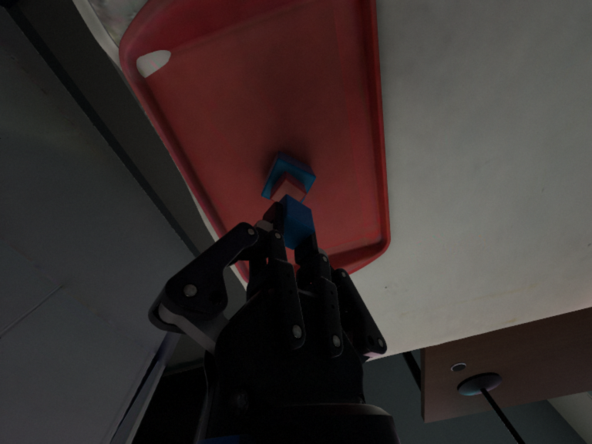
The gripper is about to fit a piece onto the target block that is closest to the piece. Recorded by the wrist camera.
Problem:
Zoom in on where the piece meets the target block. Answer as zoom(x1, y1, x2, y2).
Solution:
zoom(220, 130, 320, 230)
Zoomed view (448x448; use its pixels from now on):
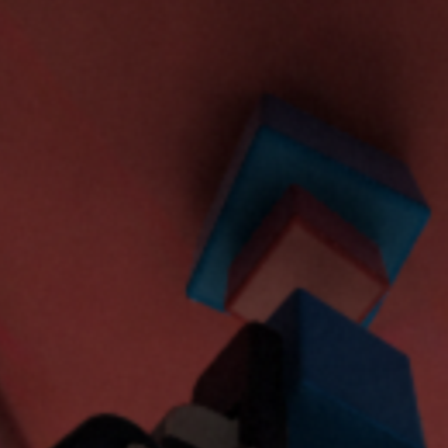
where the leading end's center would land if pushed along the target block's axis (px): [305, 300]
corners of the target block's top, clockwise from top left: [294, 213], [393, 286], [318, 376], [220, 310]
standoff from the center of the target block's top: 0.0351 m

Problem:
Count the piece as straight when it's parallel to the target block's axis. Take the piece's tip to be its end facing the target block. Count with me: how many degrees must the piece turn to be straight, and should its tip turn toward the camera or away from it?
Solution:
13 degrees, away from the camera.

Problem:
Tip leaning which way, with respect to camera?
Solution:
Toward the camera.
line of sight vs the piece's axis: 39°
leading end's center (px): [310, 366]
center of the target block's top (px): [307, 298]
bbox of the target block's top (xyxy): [220, 213, 393, 376]
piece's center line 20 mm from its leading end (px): [314, 434]
